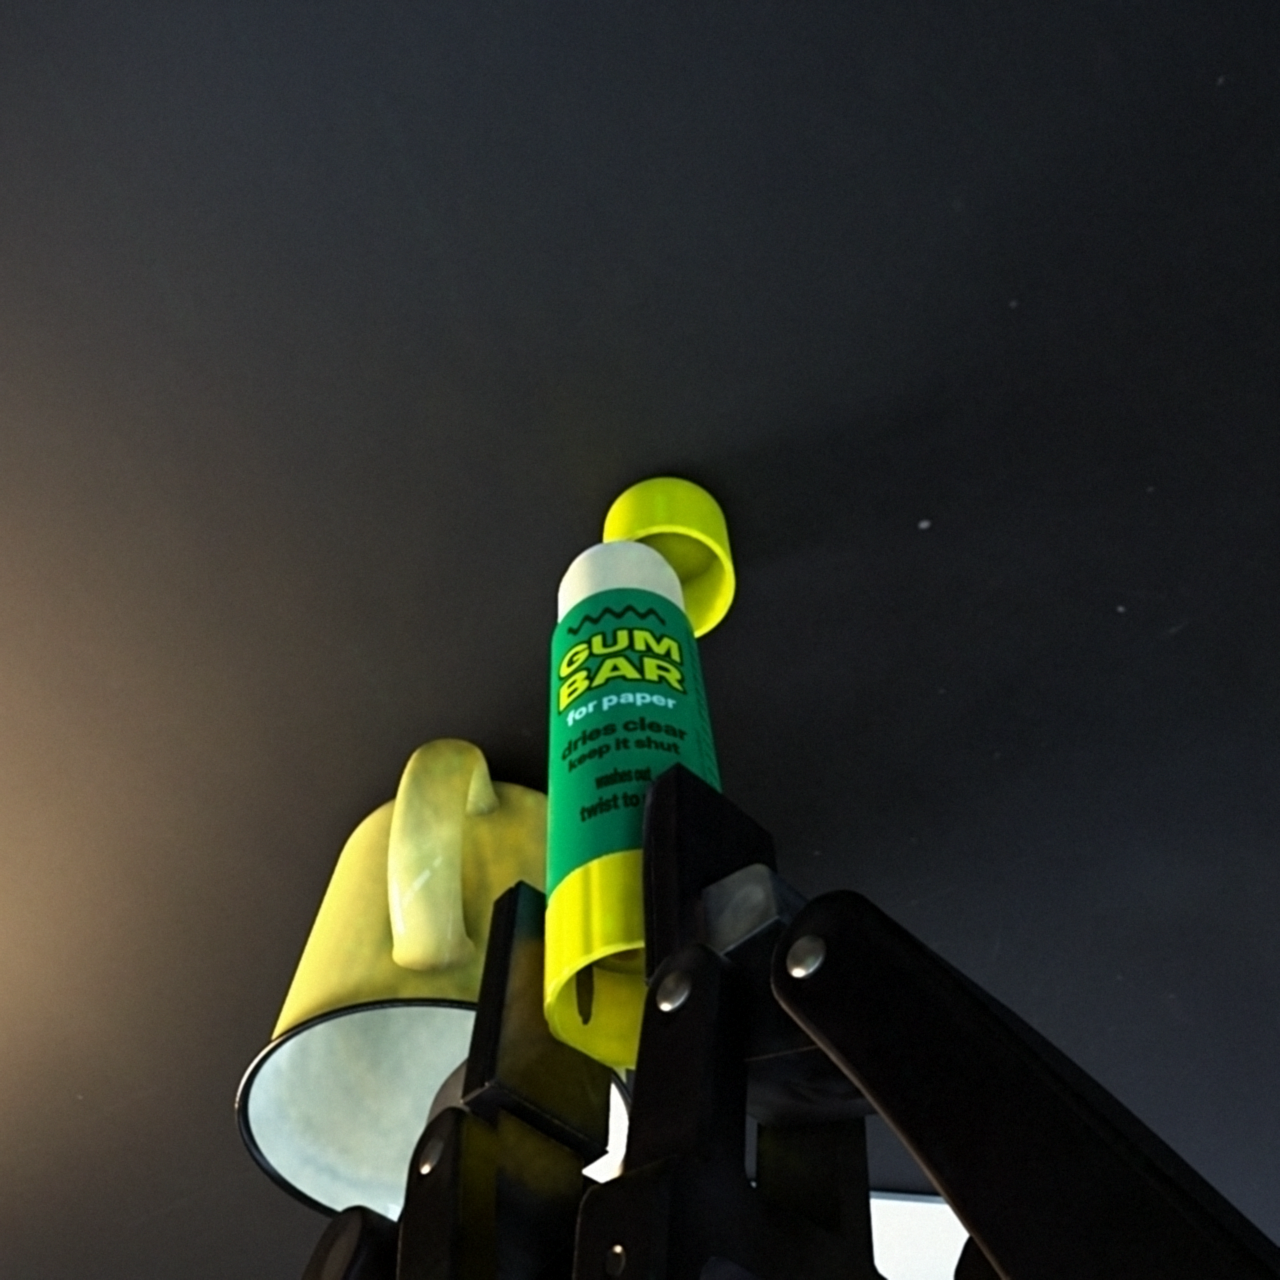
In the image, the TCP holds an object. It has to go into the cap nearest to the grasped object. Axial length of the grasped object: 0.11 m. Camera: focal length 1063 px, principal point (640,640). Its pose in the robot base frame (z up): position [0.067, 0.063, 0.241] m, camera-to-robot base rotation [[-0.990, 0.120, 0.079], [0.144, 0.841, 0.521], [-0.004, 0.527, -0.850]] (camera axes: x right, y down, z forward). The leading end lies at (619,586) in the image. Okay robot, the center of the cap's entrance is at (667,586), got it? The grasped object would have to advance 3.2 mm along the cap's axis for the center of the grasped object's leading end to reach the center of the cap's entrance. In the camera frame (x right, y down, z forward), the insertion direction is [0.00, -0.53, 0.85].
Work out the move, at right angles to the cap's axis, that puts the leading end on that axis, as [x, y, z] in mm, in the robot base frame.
[-10.4, 3.3, 0.0]

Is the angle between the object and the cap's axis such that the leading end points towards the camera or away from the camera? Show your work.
If it were straight, the object would be seen about 29° from end-on
It's seen about 32° from end-on
Its tail end leans 32 - 29 = 3° away from the camera, so its leading end points towards the camera
So: towards

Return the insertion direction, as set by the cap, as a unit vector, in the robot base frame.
[0.00, 0.00, -1.00]

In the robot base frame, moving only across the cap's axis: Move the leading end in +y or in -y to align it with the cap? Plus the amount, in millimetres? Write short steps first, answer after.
Move right ≈ 10.7 mm, along [-0.99, 0.14, 0.00]
Move away from the camera ≈ 1.7 mm, along [0.14, 0.99, 0.00]
y: 10.7 × 0.14 + 1.7 × 0.99 = 3.2 mm
So: +y, 3.2 mm

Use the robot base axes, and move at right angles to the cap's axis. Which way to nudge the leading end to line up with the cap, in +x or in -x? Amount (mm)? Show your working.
Move right ≈ 10.7 mm, along [-0.99, 0.14, 0.00]
Move away from the camera ≈ 1.7 mm, along [0.14, 0.99, 0.00]
x: 10.7 × -0.99 + 1.7 × 0.14 = -10.4 mm
So: -x, 10.4 mm

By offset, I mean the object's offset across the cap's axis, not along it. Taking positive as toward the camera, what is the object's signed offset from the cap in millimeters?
+1.7 mm

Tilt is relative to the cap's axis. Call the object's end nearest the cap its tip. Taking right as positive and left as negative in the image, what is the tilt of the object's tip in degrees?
-3°

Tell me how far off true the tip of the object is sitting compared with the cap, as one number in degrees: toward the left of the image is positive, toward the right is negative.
3°

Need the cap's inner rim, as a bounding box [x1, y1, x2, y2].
[606, 531, 728, 638]

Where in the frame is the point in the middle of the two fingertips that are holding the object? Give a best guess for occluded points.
(629,865)

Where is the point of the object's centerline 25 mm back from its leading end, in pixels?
(624,652)

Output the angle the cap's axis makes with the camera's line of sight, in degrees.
29°

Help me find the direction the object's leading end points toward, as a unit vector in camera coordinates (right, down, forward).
[-0.05, -0.58, 0.82]

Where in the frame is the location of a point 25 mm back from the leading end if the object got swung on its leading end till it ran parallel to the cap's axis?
(617,646)

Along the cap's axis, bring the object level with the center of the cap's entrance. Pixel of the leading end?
(620,579)
